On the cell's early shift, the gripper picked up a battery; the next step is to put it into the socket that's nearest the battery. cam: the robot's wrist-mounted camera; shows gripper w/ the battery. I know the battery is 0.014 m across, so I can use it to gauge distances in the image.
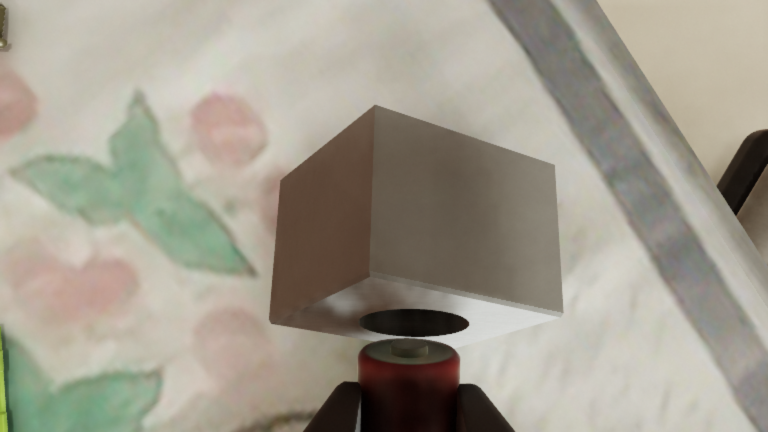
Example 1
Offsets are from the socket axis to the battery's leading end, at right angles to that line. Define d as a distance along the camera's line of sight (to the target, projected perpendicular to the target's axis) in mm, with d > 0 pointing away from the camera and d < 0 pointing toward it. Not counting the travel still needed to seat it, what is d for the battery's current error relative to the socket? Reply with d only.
-1.5
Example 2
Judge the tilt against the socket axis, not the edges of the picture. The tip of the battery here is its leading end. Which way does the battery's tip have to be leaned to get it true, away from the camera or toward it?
Away
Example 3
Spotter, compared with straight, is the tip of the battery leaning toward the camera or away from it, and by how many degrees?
Toward the camera, 29°
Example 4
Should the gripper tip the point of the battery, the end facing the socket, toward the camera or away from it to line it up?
Away from it
